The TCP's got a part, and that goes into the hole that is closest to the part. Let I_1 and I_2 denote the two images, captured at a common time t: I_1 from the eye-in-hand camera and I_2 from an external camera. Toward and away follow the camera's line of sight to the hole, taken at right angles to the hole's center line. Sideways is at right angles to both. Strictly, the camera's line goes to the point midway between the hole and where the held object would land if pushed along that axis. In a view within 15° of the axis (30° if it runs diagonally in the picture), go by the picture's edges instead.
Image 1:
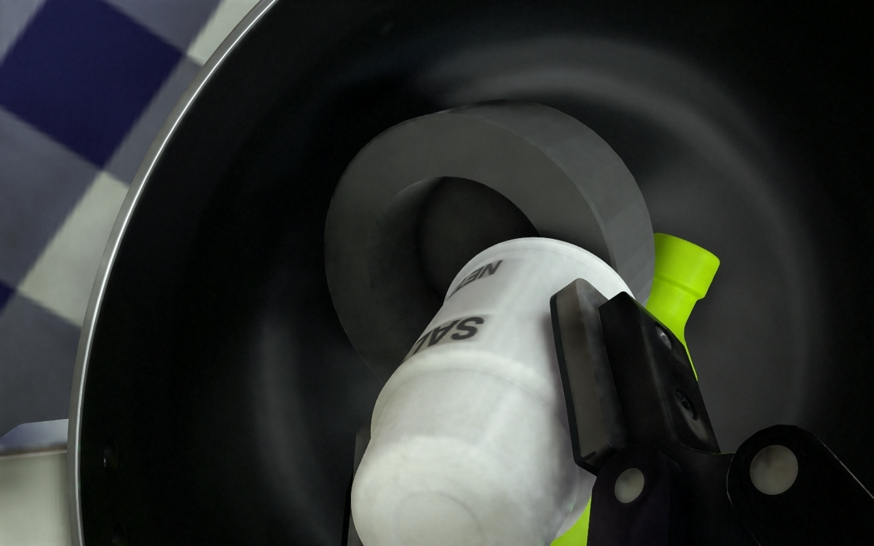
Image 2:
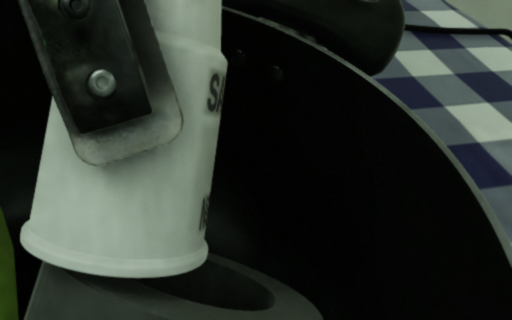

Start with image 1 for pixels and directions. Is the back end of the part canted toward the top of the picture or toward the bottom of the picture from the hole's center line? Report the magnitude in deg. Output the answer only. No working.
Down, 8°
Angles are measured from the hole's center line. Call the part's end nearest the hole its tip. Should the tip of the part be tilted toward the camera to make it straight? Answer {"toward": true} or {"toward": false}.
{"toward": true}
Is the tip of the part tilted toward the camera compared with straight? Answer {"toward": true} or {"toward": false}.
{"toward": false}
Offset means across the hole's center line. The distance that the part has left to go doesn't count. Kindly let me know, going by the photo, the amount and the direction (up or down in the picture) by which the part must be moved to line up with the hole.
Up, 22 mm
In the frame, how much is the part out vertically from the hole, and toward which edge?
22 mm, toward the bottom edge
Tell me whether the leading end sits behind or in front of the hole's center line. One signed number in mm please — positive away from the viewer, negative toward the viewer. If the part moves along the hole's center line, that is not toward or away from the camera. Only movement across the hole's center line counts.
-13
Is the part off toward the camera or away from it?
toward
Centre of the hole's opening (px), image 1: (455, 280)
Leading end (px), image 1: (540, 334)
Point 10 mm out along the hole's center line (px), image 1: (435, 293)
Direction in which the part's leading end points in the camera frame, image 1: [0.33, -0.34, 0.88]
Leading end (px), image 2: (118, 243)
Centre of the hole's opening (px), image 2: (191, 274)
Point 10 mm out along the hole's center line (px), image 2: (202, 240)
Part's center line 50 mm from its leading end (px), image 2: (149, 46)
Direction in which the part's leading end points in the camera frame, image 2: [-0.18, 0.98, 0.10]
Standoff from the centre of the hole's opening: 6 mm
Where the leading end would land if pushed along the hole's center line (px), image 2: (111, 265)
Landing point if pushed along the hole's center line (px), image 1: (549, 325)
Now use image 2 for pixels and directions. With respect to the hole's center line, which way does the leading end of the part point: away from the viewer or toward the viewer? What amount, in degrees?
Away, 6°
